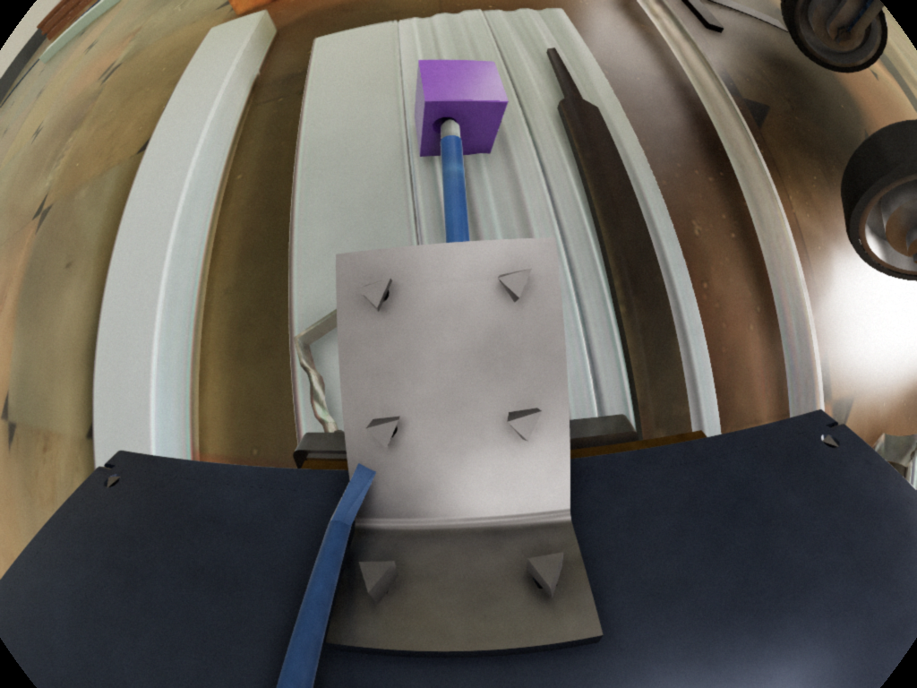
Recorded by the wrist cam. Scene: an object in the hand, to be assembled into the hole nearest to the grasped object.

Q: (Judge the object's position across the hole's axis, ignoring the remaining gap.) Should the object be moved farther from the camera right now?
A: Yes
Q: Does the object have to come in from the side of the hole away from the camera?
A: No
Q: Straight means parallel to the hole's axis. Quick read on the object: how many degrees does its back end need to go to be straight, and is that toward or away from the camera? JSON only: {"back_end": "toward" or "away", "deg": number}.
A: {"back_end": "toward", "deg": 3}
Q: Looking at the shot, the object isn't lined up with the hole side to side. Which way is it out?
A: Right
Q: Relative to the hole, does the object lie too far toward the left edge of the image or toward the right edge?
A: It lies too far toward the right edge.
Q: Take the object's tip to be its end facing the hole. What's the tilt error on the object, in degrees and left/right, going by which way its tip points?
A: 5° right
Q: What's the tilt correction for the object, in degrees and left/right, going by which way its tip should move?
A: 5° left
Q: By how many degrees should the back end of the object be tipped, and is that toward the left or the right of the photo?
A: 5°, toward the right.
